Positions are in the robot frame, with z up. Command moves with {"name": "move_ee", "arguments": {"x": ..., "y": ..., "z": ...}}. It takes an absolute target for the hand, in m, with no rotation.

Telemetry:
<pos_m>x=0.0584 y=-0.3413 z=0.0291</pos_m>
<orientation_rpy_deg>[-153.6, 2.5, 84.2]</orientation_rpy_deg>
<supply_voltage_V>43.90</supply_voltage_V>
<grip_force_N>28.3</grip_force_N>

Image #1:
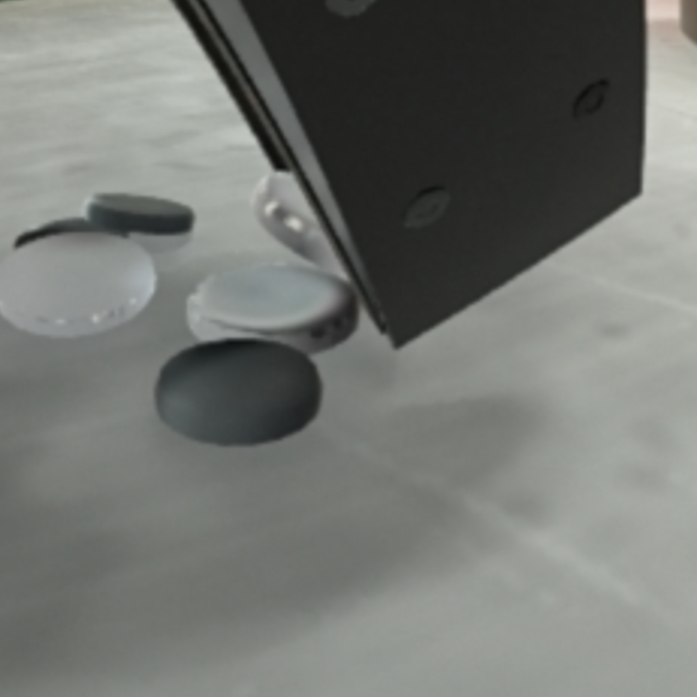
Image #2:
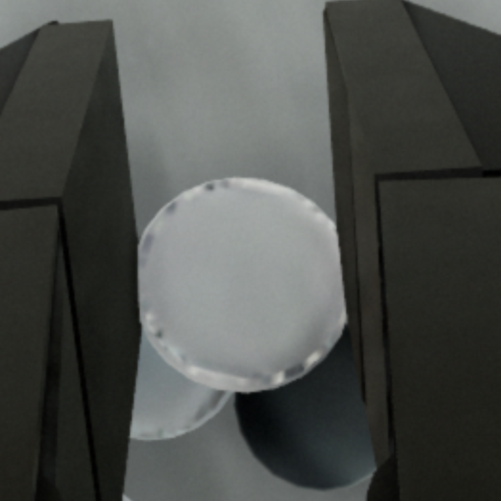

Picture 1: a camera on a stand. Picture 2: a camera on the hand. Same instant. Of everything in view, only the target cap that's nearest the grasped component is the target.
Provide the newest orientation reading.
[-153.6, 2.5, 84.2]
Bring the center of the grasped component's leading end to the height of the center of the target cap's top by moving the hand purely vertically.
{"name": "move_ee", "arguments": {"x": 0.0584, "y": -0.3413, "z": 0.0196}}
